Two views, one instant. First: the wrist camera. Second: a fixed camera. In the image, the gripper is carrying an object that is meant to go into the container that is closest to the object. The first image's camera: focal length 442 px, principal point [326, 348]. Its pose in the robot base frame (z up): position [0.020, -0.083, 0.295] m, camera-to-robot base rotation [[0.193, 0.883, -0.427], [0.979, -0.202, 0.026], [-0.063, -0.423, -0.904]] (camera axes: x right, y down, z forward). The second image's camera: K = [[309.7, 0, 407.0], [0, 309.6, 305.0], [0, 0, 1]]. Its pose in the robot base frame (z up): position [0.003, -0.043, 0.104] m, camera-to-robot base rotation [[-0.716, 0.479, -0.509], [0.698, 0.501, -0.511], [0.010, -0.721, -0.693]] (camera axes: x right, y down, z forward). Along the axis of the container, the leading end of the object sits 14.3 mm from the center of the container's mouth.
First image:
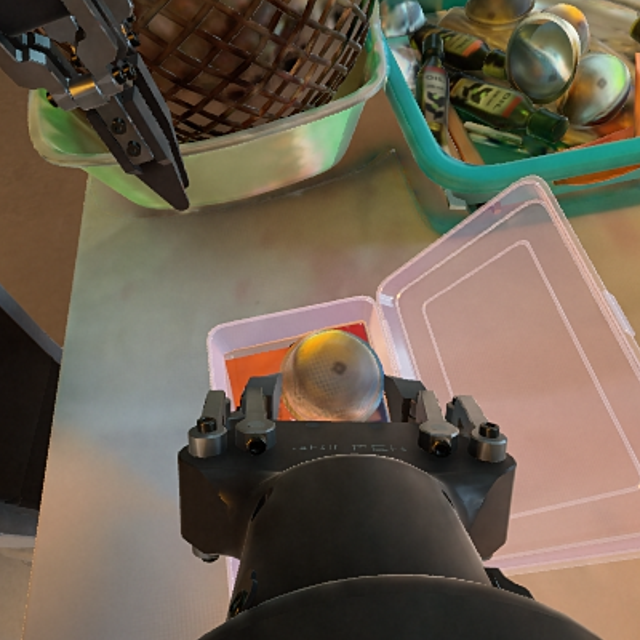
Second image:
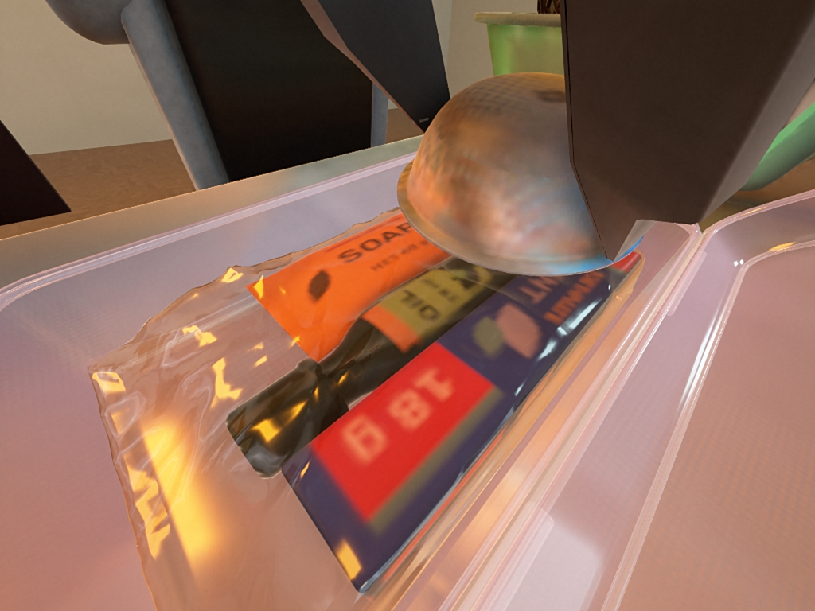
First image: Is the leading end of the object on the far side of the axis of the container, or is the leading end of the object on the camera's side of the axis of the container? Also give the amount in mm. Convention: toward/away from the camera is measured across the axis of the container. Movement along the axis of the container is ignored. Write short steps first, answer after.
The first image: leading end at [331, 378], container at [313, 432]
The second image: leading end at [515, 190], container at [401, 251]
Let g be the gap along the axis, d the offset away from the first image's camera, and s the offset to the right in the first image
s ≈ 16.3 mm
In the first image it looks 23.6 mm out along the axis: 0.26 g + 0.96 d - 0.12 s = 23.6
In the second image it looks 14.4 mm out along the axis: 0.83 g + 0.39 d - 0.39 s = 14.4
Solving: g = 14.3 mm, d = 22.7 mm
Answer: 22.7 mm to the far side

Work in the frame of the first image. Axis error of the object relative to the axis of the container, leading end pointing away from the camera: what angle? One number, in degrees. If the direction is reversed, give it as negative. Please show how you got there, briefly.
Leading end at [331, 378]
20 mm back along its center line: [333, 367]
If it were straight, that would be at [329, 364]
The difference has a component of 4.0 px towards the camera
At about 1.85 px/mm, that's 4.0 / 1.85 = 2.2 mm
Its upper end leans asin(2.2 / 20) = 6° that way, so its leading end points away from the camera
Answer: 6

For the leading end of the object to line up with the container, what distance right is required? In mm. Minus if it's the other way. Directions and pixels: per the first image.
-16.3

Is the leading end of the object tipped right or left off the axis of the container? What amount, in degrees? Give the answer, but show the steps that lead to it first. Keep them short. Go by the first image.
Leading end at [331, 378]
20 mm back along its center line: [333, 367]
If it were straight, that would be at [329, 364]
The difference has a component of 3.3 px right
At about 2.0 px/mm, that's 3.3 / 2.0 = 1.6 mm
Its upper end leans asin(1.6 / 20) = 5° that way, so its leading end points left
Answer: 5° left
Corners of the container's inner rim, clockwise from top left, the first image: [209, 328], [371, 295], [450, 570], [235, 617]
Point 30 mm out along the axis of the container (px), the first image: [307, 417]
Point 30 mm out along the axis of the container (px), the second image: [401, 121]
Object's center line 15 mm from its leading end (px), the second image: [534, 124]
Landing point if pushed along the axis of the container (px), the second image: [502, 241]
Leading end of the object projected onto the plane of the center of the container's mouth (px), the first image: [332, 387]
